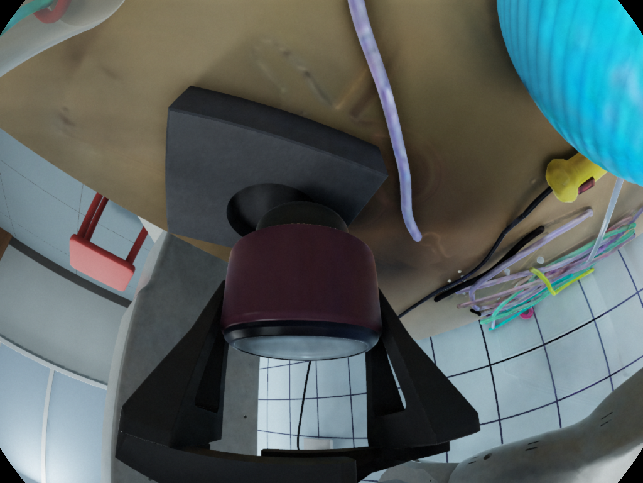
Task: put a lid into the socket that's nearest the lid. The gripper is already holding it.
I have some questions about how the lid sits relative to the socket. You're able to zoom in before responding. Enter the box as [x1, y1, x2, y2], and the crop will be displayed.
[130, 120, 440, 430]
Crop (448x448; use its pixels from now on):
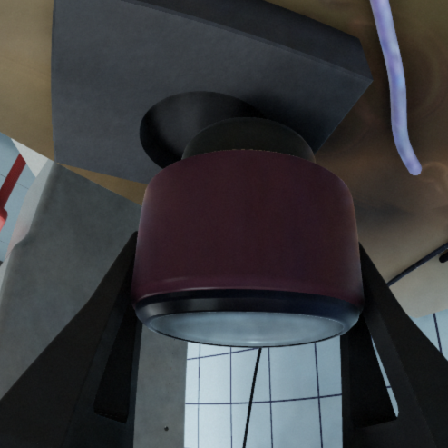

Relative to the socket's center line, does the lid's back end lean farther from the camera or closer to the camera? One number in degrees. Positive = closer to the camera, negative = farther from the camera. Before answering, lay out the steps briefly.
If it were straight, the lid would be seen about 50° from end-on
It's seen about 53° from end-on
Its back end leans 53 - 50 = 3° farther from the camera, so its leading end points closer to the camera
Final answer: -3

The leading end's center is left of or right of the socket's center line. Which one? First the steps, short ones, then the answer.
Leading end at (249, 157), socket at (206, 143)
Gap along the axis ≈ 1.8 mm
Pushed straight in, it lands at (249, 153)
Its miss has a component of 42.9 px right
Scale that way ≈ 2.68 px/mm
Offset = 42.9 / 2.68 = 16.0 mm
Final answer: Right

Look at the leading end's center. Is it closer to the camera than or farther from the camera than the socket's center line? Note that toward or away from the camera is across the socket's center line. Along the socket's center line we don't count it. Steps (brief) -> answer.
Leading end at (249, 157), socket at (206, 143)
Gap along the axis ≈ 1.8 mm
Pushed straight in, it lands at (249, 153)
Its miss has a component of 7.3 px farther from the camera
Scale that way ≈ 1.77 px/mm
Offset = 7.3 / 1.77 = 4.1 mm
Final answer: Farther

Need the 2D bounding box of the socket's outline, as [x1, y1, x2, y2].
[139, 91, 275, 183]

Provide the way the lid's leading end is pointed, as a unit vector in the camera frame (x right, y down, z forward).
[-0.02, -0.82, 0.57]

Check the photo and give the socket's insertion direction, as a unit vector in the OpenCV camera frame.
[-0.03, -0.80, 0.60]

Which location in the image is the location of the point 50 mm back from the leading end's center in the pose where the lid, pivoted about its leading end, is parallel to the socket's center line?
(246, 284)

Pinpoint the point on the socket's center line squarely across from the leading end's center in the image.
(206, 146)

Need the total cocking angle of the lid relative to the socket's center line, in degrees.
2 degrees
